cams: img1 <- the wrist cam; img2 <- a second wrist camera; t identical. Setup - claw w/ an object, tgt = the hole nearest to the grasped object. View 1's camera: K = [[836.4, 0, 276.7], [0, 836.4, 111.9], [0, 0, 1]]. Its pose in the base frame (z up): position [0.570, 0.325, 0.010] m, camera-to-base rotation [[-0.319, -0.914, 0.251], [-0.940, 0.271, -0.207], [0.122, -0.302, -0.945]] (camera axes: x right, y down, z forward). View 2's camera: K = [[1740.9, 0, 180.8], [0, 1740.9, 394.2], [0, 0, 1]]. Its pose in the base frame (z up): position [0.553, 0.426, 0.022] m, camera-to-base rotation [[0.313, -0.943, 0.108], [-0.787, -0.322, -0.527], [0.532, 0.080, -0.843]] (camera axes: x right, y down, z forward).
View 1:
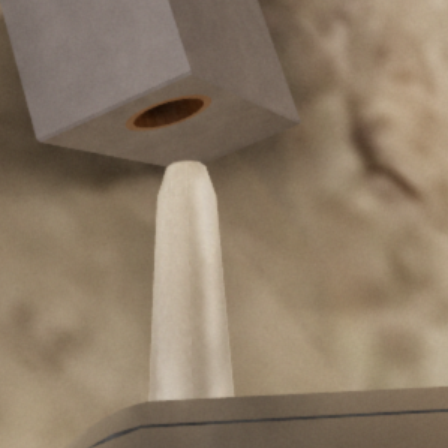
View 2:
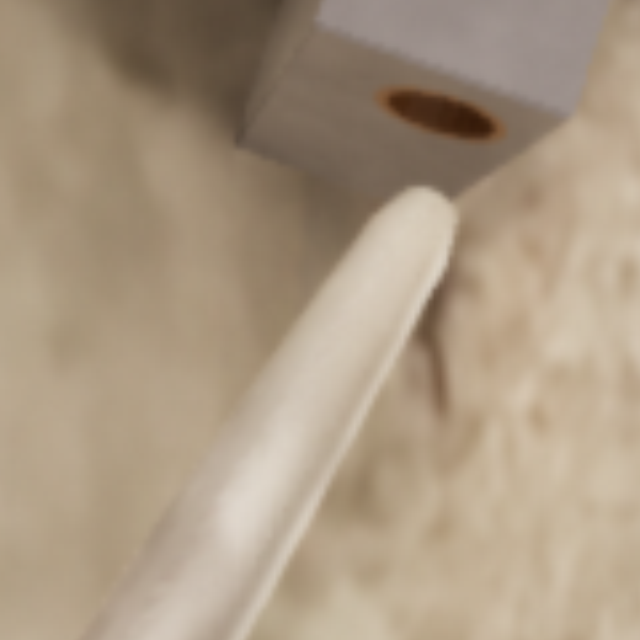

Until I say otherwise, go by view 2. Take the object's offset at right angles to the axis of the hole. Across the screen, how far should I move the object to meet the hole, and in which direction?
2.1 mm to the left
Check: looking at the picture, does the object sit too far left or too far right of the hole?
Too far right
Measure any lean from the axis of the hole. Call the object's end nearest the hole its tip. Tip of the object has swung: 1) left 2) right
2
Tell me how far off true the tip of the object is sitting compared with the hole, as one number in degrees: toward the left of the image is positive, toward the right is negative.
-13.3°
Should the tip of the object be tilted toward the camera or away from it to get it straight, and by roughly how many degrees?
Toward the camera, 8.8°
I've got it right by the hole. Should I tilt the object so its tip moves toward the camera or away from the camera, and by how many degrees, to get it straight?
Tip toward the camera, 8.8°
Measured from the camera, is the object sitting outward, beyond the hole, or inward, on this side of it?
Inward
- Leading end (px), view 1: [186, 164]
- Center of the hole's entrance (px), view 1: [168, 113]
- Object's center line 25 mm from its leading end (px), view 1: [189, 324]
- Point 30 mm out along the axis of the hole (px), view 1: [222, 286]
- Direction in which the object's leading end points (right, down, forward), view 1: [-0.05, -0.96, 0.28]
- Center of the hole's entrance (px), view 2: [440, 115]
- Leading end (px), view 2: [433, 200]
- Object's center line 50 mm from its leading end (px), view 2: [186, 596]
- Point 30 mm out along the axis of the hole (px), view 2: [357, 374]
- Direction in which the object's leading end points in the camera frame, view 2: [0.53, -0.82, 0.23]
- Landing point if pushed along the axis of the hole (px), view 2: [461, 112]
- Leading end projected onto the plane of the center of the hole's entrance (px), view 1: [168, 107]
